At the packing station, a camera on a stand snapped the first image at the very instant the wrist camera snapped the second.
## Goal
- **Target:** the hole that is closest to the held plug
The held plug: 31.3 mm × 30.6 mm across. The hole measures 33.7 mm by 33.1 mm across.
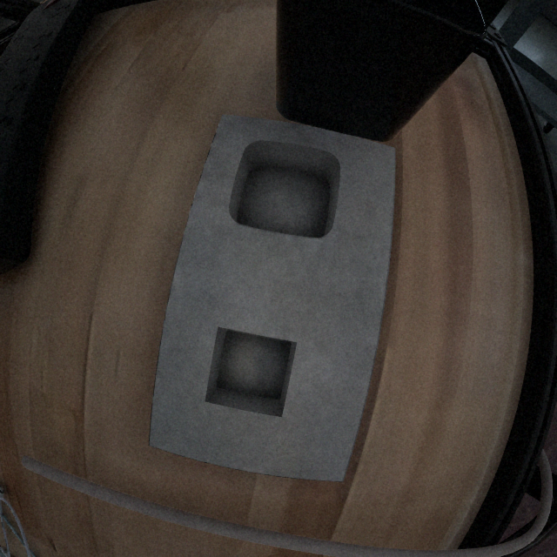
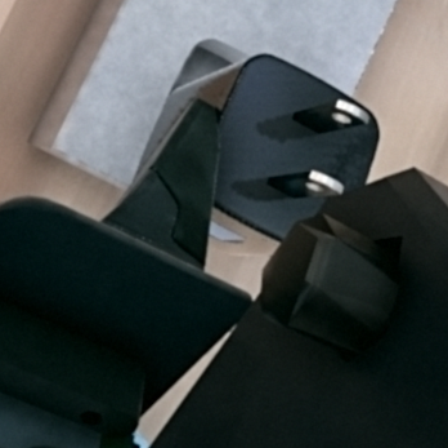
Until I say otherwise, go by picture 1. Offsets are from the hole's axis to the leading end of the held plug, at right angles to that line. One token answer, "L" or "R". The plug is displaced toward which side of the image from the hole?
R
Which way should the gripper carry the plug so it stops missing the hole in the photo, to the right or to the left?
It should carry it to the left.
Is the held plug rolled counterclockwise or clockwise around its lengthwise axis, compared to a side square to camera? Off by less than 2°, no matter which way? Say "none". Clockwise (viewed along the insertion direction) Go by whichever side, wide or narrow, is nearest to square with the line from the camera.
Counterclockwise
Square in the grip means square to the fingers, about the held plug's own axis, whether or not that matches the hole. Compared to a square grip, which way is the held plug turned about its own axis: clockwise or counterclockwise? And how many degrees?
1.1° counterclockwise
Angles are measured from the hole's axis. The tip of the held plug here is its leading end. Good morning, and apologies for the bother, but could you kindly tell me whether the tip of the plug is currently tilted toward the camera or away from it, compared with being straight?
Away
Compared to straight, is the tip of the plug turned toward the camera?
No
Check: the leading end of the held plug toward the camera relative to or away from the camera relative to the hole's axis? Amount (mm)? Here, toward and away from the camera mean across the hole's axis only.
17.1 mm away
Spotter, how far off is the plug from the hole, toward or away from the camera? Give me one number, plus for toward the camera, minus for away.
-17.1 mm
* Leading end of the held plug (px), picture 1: [342, 86]
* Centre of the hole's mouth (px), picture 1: [286, 184]
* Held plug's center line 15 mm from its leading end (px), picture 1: [356, 47]
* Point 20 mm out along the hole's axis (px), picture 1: [290, 149]
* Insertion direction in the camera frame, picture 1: [-0.02, 0.13, 0.99]
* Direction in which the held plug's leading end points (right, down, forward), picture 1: [-0.01, -0.02, 1.00]
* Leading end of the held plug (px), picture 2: [210, 170]
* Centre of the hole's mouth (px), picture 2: [228, 118]
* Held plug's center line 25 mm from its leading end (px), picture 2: [262, 161]
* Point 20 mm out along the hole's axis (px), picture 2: [260, 120]
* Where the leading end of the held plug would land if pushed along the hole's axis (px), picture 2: [167, 162]
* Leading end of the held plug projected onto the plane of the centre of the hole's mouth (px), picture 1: [322, 148]
